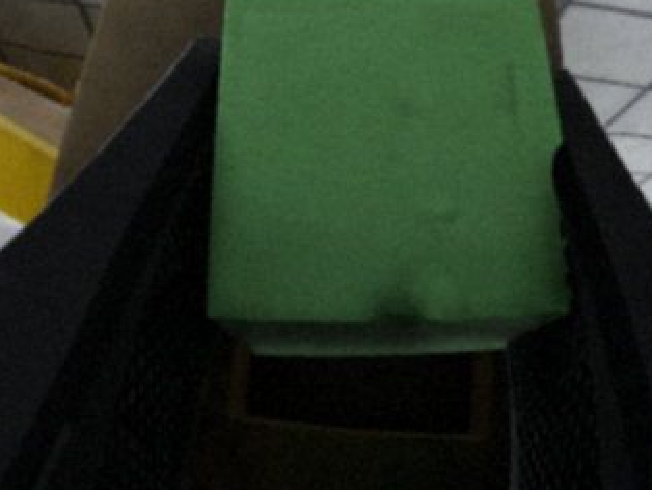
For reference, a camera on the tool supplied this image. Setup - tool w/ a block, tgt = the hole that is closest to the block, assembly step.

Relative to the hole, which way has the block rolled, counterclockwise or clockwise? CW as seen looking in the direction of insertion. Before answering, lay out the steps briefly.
Across its leading end, its midline runs from (258, 231) to (496, 226)
Matched to the hole, that would run from (259, 219) to (497, 237)
So it's rolled about 6° counterclockwise
So: counterclockwise

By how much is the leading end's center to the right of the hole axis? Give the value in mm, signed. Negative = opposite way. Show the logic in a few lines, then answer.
Leading end at (378, 231), hole at (367, 304)
Gap along the axis ≈ 0.5 mm
Pushed straight in, it lands at (378, 231)
Its miss has a component of 11.5 px right
Scale that way ≈ 7.32 px/mm
Offset = 11.5 / 7.32 = 1.6 mm
So: 1.6

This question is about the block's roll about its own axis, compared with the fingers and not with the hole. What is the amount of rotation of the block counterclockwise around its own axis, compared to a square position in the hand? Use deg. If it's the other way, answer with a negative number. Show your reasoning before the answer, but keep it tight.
Across its leading end, its midline runs from (258, 231) to (496, 226)
Square in the fingers, that would run from (259, 218) to (497, 238)
So it's rolled about 6° counterclockwise
So: 6

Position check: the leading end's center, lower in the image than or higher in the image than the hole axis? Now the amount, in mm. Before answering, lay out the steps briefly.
Leading end at (378, 231), hole at (367, 304)
Gap along the axis ≈ 0.5 mm
Pushed straight in, it lands at (378, 231)
Its miss has a component of 72.4 px toward the top of the picture
Scale that way ≈ 7.01 px/mm
Offset = 72.4 / 7.01 = 10.3 mm
So: 10.3 mm higher
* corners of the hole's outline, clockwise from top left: (259, 171), (495, 188), (488, 439), (225, 418)
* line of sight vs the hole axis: 8 degrees
